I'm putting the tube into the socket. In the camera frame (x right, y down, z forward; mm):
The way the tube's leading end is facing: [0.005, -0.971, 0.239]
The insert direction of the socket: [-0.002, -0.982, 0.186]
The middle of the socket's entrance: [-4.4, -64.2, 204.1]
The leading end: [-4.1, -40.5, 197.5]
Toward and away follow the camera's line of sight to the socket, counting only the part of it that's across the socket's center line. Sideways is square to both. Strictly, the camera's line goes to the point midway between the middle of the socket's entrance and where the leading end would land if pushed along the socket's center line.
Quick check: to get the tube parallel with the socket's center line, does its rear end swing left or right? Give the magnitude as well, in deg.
0°
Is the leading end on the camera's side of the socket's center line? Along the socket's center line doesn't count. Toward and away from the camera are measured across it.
yes
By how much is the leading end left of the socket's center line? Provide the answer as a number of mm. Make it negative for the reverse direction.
-0.2
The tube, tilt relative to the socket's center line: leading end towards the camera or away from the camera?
away
